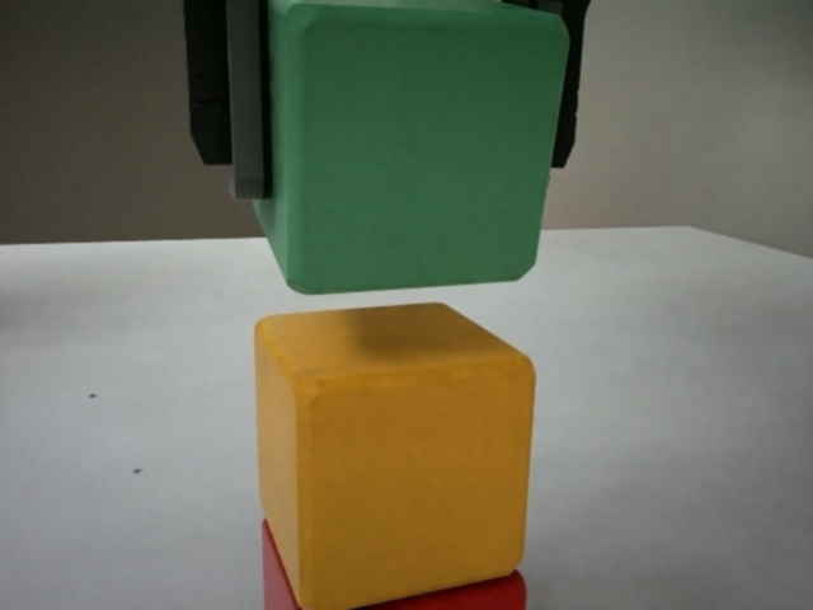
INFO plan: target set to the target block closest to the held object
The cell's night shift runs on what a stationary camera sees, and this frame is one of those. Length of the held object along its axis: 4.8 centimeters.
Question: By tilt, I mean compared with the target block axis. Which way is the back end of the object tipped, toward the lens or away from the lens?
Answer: Toward the lens

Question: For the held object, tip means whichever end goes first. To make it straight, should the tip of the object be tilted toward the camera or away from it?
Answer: The tip should be tilted 10° toward the camera.

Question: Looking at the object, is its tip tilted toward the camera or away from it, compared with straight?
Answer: away

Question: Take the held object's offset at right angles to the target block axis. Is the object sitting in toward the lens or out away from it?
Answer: out

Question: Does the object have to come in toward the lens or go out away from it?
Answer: in

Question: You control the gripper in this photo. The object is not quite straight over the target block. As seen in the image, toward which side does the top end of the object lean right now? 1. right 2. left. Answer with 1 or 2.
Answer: 1

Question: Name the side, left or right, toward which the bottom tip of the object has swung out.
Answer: left

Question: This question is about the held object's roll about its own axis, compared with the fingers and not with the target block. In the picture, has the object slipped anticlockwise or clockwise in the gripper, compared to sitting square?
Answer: anticlockwise

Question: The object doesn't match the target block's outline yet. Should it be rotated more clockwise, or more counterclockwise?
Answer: It should be rotated more counterclockwise.

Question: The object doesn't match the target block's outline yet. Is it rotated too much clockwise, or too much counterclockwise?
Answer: It's rotated too much clockwise.

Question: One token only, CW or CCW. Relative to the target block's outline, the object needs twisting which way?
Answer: CCW

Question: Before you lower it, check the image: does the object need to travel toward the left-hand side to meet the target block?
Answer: No

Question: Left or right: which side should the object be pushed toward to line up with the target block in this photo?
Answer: right

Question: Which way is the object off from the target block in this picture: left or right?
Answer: left
